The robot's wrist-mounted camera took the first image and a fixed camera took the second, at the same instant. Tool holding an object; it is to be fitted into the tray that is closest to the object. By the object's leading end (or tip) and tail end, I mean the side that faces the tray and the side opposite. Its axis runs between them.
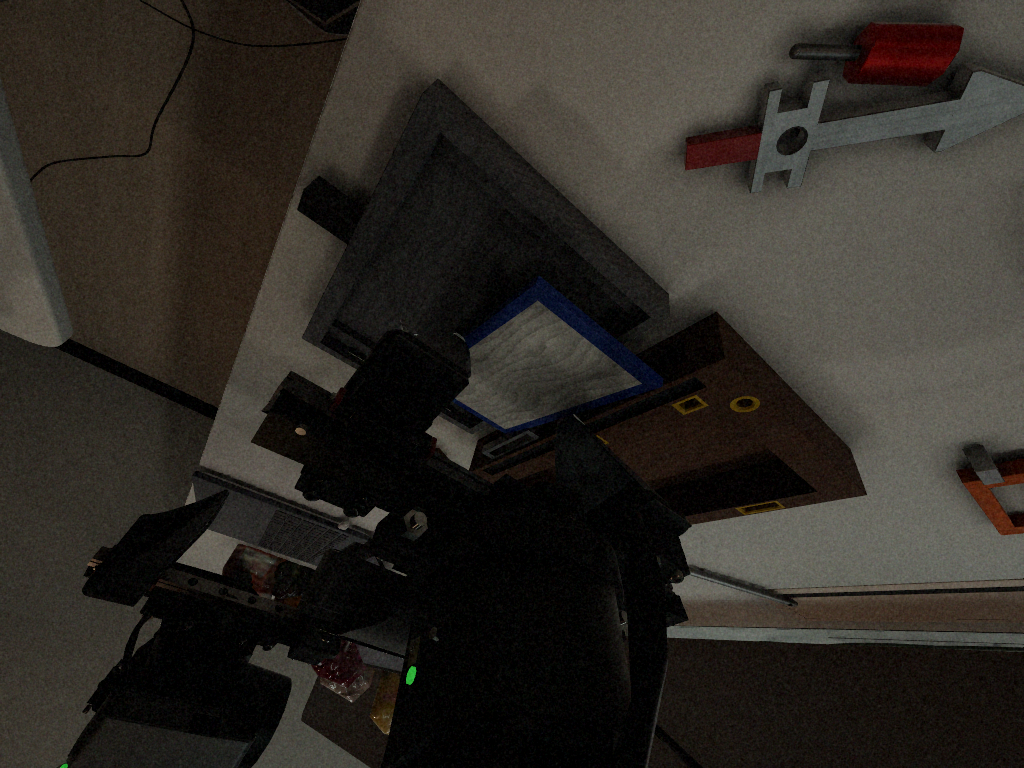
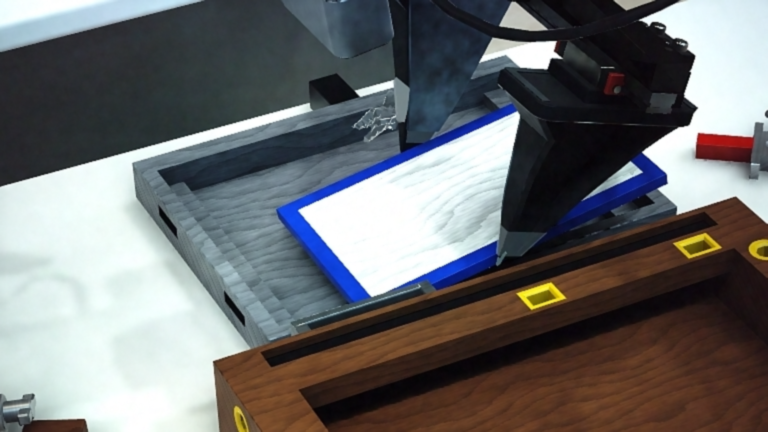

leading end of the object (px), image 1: (520, 373)
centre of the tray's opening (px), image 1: (460, 331)
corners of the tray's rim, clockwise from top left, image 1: (439, 130), (652, 317), (470, 429), (319, 342)
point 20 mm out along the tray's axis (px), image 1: (448, 360)
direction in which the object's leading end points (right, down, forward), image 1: [0.30, -0.81, 0.50]
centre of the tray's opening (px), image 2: (401, 186)
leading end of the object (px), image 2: (470, 202)
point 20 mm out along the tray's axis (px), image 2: (400, 140)
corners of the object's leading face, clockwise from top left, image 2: (278, 219), (562, 91), (668, 184), (367, 326)
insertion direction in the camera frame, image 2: [0.03, 0.82, 0.57]
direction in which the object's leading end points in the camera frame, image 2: [0.17, 0.77, 0.61]
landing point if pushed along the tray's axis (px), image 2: (470, 226)
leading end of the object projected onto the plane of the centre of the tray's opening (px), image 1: (523, 359)
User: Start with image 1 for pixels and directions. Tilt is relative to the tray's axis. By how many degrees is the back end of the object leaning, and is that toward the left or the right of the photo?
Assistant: 4°, toward the left.
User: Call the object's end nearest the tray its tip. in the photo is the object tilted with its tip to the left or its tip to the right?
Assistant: right
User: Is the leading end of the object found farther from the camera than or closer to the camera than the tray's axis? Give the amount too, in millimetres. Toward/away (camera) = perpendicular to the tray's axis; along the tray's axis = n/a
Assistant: farther, 4.5 mm
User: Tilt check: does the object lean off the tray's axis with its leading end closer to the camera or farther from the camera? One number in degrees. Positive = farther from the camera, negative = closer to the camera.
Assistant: -8
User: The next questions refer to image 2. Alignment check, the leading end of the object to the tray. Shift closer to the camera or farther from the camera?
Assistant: farther
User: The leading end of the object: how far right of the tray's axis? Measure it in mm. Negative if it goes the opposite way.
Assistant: 24.4
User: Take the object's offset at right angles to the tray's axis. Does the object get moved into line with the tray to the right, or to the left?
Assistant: left
